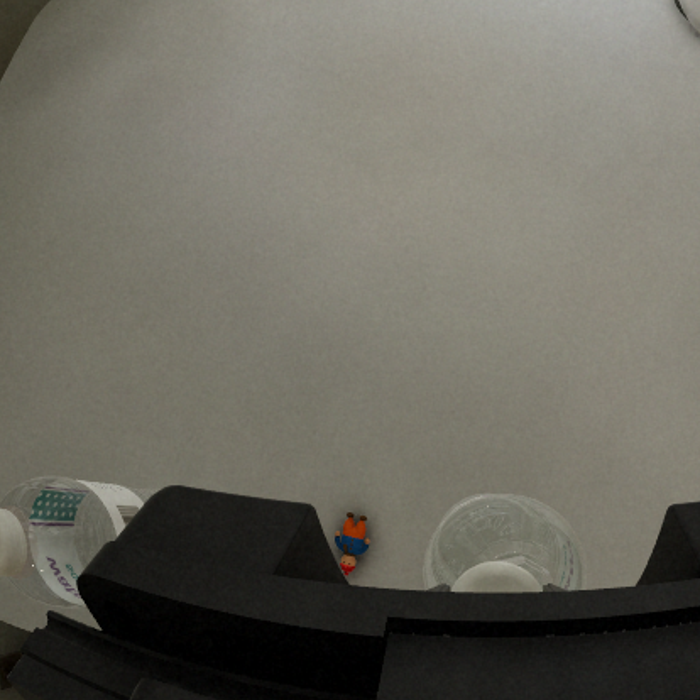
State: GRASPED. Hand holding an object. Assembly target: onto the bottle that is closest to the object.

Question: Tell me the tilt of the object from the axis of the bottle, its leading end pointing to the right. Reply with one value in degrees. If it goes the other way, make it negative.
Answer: 4
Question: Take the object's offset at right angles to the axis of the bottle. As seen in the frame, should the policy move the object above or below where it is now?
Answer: Above
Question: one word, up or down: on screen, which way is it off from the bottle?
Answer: down
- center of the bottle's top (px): (518, 594)
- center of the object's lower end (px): (496, 605)
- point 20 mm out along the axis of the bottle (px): (527, 607)
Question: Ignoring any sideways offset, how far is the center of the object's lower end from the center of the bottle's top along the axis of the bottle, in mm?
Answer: Can't tell exactly when looking along the axis: about 1 to 20 mm. A side view would help.
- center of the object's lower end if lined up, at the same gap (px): (520, 596)
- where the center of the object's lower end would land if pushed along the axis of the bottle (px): (495, 602)
